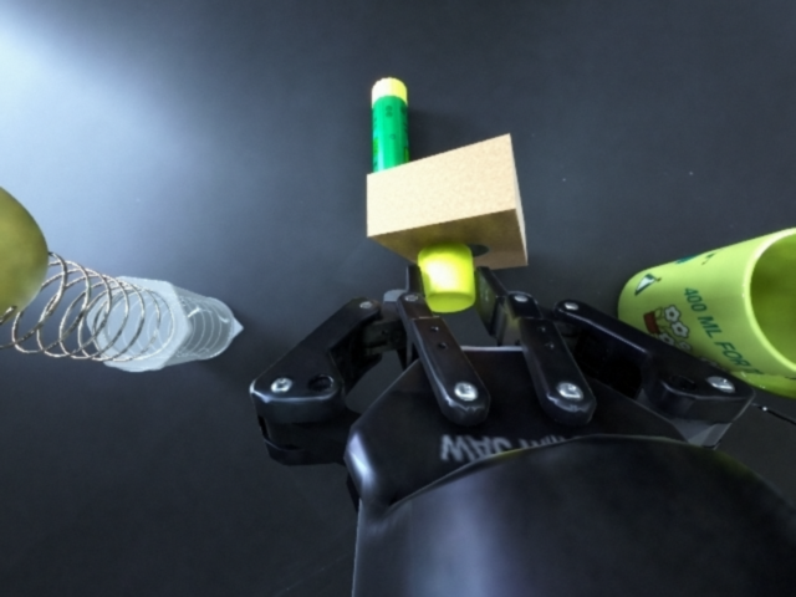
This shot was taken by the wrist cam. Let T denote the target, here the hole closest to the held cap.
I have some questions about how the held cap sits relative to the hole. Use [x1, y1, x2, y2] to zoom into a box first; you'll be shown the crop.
[390, 190, 580, 380]
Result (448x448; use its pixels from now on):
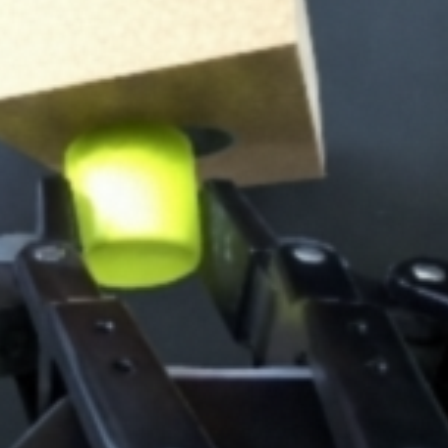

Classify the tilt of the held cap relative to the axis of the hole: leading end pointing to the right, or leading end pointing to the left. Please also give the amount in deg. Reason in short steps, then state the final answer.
Leading end at (128, 155)
20 mm back along its center line: (132, 228)
If it were straight, that would be at (131, 235)
The difference has a component of 2.0 px to the right
At about 4.26 px/mm, that's 2.0 / 4.26 = 0.5 mm
Its rear end leans asin(0.5 / 20) = 1° that way, so its leading end points to the left
Answer: left, 1°

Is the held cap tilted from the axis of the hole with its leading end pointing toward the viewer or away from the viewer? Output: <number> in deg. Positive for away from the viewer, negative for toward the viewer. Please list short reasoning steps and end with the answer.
If it were straight, the held cap would be seen about 75° from end-on
It's seen about 58° from end-on
Its rear end leans 75 - 58 = 17° toward the viewer, so its leading end points away from the viewer
Answer: +17
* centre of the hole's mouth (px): (170, 145)
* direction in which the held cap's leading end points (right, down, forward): [0.01, -0.91, 0.41]
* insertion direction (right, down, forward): [-0.02, -0.99, 0.13]
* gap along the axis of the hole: 5.8 mm
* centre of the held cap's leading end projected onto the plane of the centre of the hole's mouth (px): (127, 132)
